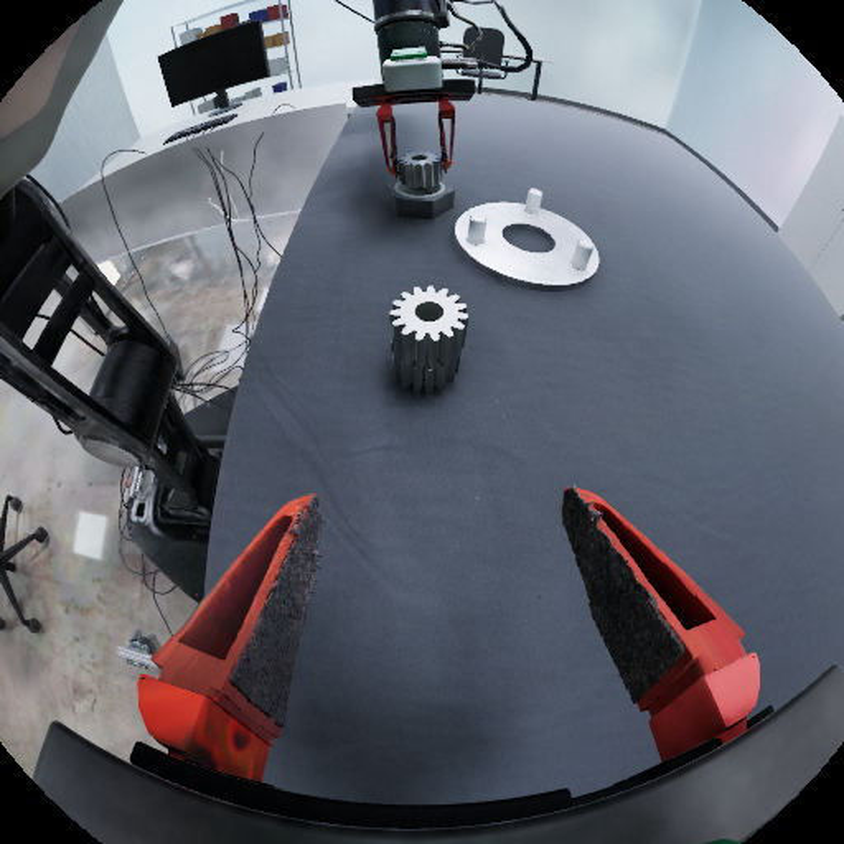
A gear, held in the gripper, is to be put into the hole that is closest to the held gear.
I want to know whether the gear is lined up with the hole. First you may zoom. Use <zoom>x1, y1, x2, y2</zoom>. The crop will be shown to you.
<zoom>330, 90, 500, 260</zoom>
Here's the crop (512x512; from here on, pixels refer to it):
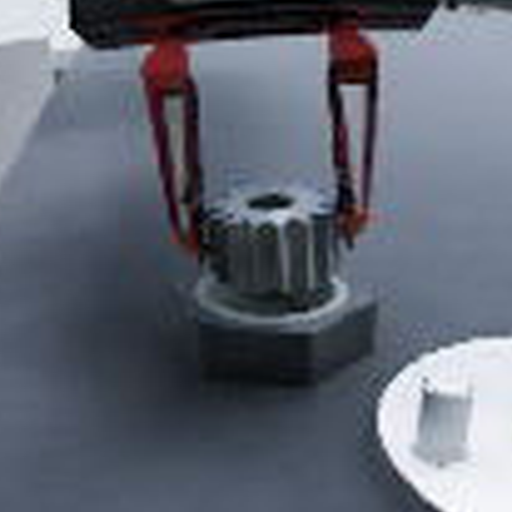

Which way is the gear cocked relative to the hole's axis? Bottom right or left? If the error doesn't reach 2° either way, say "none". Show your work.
Bottom at (276, 268)
20 mm back along its center line: (272, 216)
If it were straight, that would be at (277, 216)
The difference has a component of 4.6 px left
At about 3.14 px/mm, that's 4.6 / 3.14 = 1.5 mm
Its top leans asin(1.5 / 20) = 4° that way, so its bottom points right
So: right

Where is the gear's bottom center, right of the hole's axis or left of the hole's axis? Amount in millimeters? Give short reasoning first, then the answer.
Bottom at (276, 268), hole at (271, 289)
Gap along the axis ≈ 8.8 mm
Pushed straight in, it lands at (276, 291)
Its miss has a component of 5.3 px right
Scale that way ≈ 3.0 px/mm
Offset = 5.3 / 3.0 = 1.8 mm
So: 1.8 mm right
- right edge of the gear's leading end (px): (341, 266)
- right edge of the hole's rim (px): (336, 290)
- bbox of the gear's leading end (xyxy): [213, 245, 341, 295]
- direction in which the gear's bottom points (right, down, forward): [0.07, 0.46, 0.89]
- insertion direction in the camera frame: [-0.01, 0.47, 0.88]
